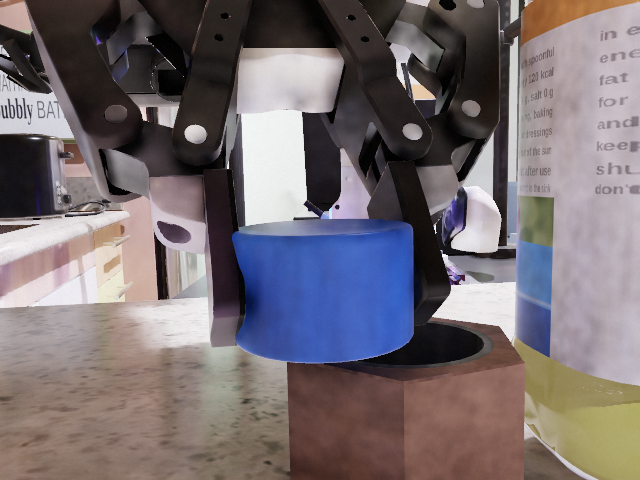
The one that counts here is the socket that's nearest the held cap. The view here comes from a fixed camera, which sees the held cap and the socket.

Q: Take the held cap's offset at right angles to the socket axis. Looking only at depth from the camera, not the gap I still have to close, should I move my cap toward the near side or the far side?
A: Toward the far side.
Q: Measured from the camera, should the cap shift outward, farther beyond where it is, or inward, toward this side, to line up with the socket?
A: Outward
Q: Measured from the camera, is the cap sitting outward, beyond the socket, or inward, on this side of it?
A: Inward
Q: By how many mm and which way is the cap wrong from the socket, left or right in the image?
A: 19.7 mm left
